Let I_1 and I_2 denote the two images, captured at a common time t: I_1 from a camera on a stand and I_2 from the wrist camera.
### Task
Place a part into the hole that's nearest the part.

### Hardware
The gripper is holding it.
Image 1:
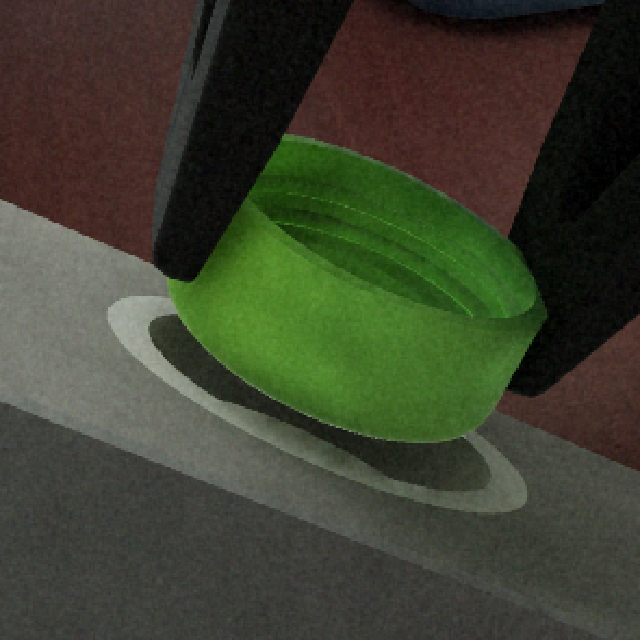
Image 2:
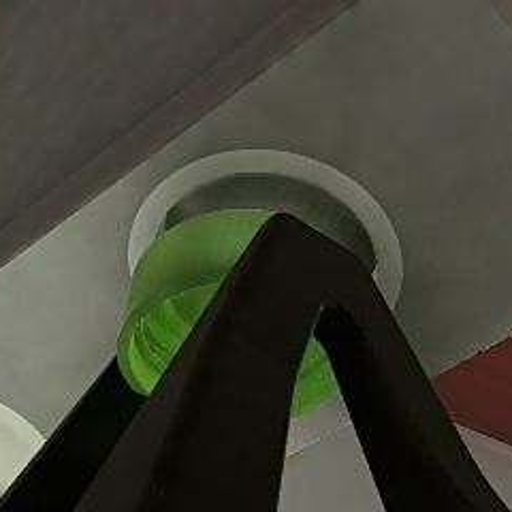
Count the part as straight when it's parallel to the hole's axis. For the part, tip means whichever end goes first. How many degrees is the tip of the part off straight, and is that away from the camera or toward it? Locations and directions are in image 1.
12.5°, away from the camera

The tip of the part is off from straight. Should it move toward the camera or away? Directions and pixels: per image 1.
toward

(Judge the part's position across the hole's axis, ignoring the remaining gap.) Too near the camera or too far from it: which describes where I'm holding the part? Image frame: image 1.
Too far from it.

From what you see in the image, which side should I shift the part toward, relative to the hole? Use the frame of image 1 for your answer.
The right
